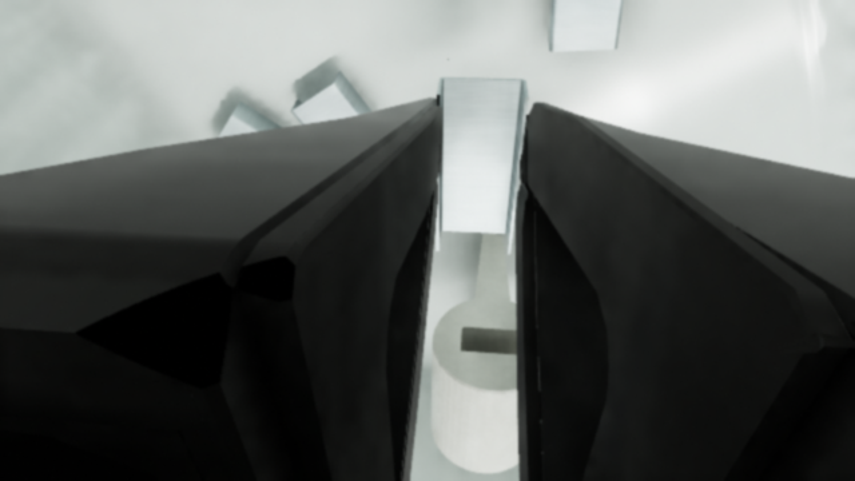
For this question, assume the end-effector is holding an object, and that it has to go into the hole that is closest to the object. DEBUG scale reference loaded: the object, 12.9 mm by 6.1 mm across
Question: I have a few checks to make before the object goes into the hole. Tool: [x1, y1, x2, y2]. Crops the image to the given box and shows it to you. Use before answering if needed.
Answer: [250, 0, 720, 470]
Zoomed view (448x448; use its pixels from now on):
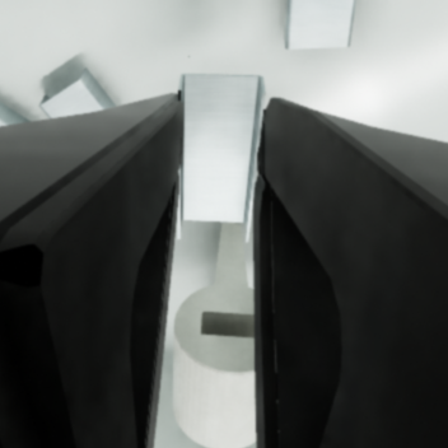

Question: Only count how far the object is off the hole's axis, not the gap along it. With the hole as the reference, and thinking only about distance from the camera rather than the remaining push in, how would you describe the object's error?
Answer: Closer to the camera than the target

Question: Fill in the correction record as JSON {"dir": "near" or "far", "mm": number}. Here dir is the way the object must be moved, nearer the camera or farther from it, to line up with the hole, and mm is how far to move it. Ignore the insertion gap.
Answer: {"dir": "far", "mm": 2.3}

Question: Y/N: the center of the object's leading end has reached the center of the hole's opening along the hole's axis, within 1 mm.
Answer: no

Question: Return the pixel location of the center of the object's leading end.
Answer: x=213, y=229

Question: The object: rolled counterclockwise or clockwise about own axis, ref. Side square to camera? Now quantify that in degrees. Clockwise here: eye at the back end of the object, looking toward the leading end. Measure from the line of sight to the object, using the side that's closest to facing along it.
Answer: counterclockwise, 1.2 degrees

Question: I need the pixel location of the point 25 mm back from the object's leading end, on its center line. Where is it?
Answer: x=220, y=108

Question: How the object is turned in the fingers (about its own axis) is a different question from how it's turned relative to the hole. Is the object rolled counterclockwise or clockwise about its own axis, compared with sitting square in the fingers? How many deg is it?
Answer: 0.0 degrees

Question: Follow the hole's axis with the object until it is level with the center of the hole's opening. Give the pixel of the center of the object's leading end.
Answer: x=205, y=329

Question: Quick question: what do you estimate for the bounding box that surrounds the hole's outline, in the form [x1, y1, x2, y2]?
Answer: [200, 311, 262, 338]

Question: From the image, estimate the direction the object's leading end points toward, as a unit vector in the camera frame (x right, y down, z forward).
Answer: [0.01, 0.77, 0.64]

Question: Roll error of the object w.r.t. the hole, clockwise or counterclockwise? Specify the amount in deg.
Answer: counterclockwise, 0.3 degrees

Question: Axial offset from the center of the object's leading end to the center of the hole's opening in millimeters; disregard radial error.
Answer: 28.9 mm

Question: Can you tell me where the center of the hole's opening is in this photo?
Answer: x=231, y=324
